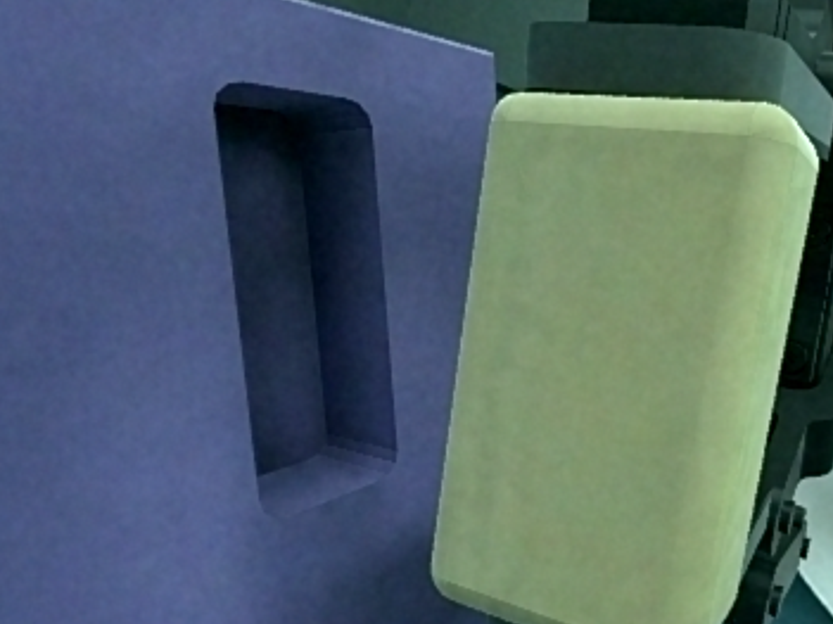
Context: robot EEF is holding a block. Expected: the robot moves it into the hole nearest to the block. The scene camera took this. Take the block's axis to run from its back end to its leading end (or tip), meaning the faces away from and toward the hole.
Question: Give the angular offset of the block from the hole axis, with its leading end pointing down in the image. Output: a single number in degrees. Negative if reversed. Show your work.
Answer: Leading end at (500, 345)
20 mm back along its center line: (707, 396)
If it were straight, that would be at (695, 368)
The difference has a component of 28.2 px down in the image
At about 12.78 px/mm, that's 28.2 / 12.78 = 2.2 mm
Its back end leans asin(2.2 / 20) = 6° that way, so its leading end points up in the image
Answer: -6
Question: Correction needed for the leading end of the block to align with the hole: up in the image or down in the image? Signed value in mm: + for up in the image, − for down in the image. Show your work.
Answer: Leading end at (500, 345), hole at (318, 304)
Gap along the axis ≈ 26.8 mm
Pushed straight in, it lands at (321, 324)
Its miss has a component of 19.3 px down in the image
Scale that way ≈ 8.99 px/mm
Offset = 19.3 / 8.99 = 2.1 mm
Answer: 2.1
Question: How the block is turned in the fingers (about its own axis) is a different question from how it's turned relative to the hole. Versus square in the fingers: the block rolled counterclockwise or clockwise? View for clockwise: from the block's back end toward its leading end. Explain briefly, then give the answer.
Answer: Across its leading end, its midline runs from (469, 561) to (533, 109)
Square in the fingers, that would run from (484, 551) to (518, 104)
So it's rolled about 6° clockwise
Answer: clockwise
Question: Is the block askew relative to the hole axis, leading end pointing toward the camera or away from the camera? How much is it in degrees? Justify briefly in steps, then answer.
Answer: If it were straight, the block would be seen about 47° from end-on
It's seen about 57° from end-on
Its back end leans 57 - 47 = 10° away from the camera, so its leading end points toward the camera
Answer: 10 degrees toward
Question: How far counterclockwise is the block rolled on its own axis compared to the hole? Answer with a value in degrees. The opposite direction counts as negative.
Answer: -7
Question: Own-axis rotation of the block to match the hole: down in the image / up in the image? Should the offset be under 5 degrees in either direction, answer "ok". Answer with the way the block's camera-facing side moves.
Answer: down
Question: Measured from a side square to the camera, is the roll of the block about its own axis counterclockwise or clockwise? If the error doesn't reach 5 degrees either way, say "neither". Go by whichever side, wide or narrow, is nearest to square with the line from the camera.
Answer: counterclockwise
